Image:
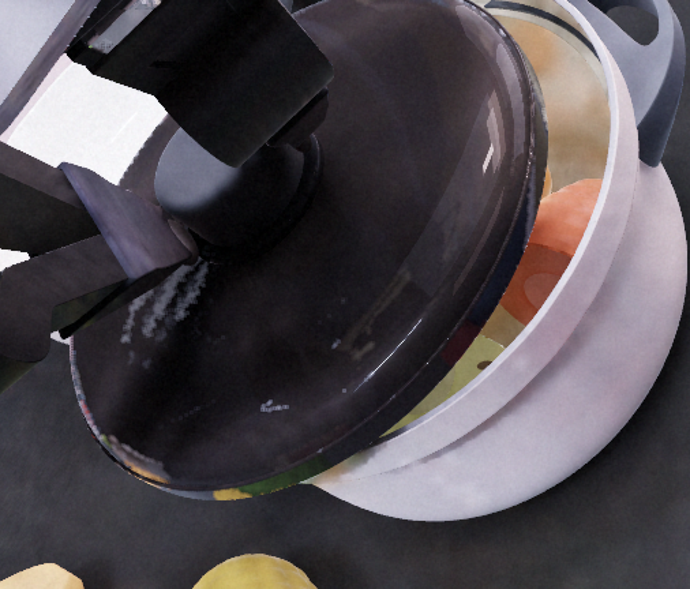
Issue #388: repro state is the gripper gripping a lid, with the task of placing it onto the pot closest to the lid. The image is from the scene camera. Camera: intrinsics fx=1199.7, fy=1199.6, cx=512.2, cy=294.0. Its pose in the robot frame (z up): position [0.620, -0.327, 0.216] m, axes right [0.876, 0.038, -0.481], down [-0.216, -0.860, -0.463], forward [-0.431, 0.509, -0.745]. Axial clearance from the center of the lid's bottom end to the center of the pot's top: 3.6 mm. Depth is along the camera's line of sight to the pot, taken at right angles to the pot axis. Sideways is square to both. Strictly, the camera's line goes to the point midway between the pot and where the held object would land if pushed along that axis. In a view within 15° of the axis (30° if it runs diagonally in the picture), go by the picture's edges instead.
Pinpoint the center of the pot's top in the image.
[357, 196]
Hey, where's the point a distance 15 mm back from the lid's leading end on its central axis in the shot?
[254, 193]
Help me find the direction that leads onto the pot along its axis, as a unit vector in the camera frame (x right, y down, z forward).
[0.48, 0.46, 0.74]
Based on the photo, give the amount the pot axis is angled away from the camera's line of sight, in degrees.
50
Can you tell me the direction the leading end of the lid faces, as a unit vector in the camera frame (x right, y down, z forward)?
[0.50, 0.47, 0.73]
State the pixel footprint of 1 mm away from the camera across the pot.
3.2
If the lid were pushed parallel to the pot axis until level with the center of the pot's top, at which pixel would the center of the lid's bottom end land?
[314, 241]
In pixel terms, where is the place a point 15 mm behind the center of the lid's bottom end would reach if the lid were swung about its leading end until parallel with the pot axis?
[256, 193]
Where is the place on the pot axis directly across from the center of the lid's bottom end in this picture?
[347, 187]
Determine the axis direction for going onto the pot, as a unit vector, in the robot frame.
[0.00, 0.00, -1.00]
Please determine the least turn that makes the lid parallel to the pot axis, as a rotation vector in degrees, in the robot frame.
[1, 1, 0]
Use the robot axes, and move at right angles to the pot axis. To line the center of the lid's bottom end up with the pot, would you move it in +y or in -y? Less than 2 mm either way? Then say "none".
+y
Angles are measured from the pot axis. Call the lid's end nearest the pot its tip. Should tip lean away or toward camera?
away
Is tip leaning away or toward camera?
toward
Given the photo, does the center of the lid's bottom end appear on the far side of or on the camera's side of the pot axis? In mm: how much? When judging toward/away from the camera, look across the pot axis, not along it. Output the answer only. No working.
1.2 mm to the far side
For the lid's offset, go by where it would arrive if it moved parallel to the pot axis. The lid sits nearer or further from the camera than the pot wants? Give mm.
Further, 1.2 mm.
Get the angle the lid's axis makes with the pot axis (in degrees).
2
